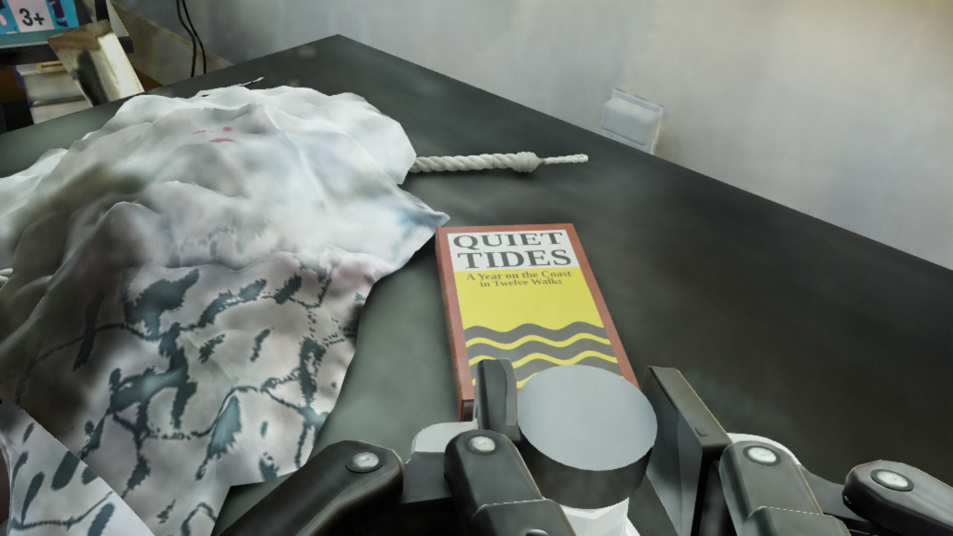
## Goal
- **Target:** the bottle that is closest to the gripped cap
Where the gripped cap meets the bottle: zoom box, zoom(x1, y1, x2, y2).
zoom(490, 326, 700, 536)
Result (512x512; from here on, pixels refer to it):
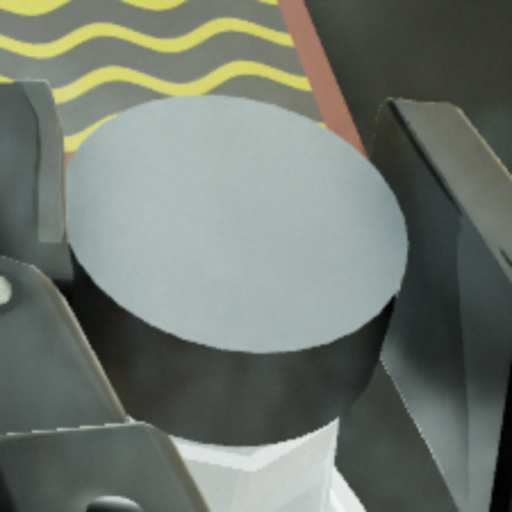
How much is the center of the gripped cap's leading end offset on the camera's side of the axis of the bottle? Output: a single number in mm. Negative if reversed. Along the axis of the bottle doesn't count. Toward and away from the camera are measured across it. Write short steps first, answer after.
Bottom at [213, 307], bottle at [207, 352]
Gap along the axis ≈ 1.9 mm
Pushed straight on, it lands at [209, 320]
Its miss has a component of 30.9 px away from the camera
Scale that way ≈ 8.72 px/mm
Offset = 30.9 / 8.72 = 3.5 mm
Answer: -3.5
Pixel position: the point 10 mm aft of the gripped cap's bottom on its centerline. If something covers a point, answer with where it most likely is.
[229, 229]
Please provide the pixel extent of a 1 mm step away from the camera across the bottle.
8.9
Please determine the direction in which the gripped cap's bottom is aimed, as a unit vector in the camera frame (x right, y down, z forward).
[-0.06, 0.81, 0.58]
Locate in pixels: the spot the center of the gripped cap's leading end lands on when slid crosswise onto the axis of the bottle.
[210, 338]
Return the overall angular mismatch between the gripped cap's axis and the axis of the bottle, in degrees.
1°
